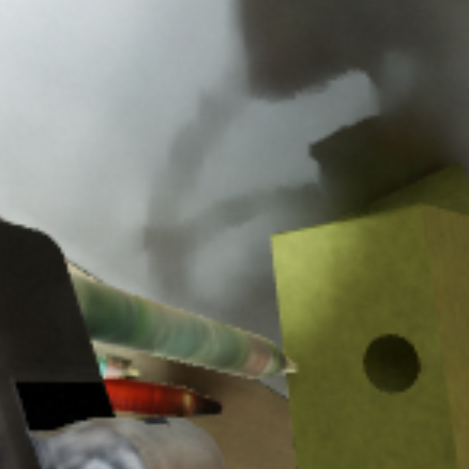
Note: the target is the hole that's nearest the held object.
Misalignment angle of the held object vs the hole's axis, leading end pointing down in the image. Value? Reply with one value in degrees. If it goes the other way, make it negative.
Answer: +8
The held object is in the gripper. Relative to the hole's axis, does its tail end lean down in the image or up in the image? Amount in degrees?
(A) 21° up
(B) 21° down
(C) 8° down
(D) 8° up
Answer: D
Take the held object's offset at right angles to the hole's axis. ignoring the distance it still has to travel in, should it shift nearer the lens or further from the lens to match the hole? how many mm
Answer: nearer the lens, 5.2 mm
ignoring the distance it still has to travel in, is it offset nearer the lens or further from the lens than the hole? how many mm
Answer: further from the lens, 5.2 mm
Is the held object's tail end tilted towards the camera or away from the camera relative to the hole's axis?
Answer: Towards
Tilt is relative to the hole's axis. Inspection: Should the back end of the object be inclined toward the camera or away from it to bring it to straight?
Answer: The back end should be inclined 7° away from the camera.
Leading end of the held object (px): (294, 368)
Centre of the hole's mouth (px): (391, 363)
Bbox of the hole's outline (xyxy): [363, 334, 419, 393]
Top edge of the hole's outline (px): (387, 334)
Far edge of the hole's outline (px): (363, 365)
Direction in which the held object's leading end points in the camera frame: [0.60, 0.23, 0.77]
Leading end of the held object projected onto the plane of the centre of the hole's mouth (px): (369, 364)
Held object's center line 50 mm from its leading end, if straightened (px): (140, 375)
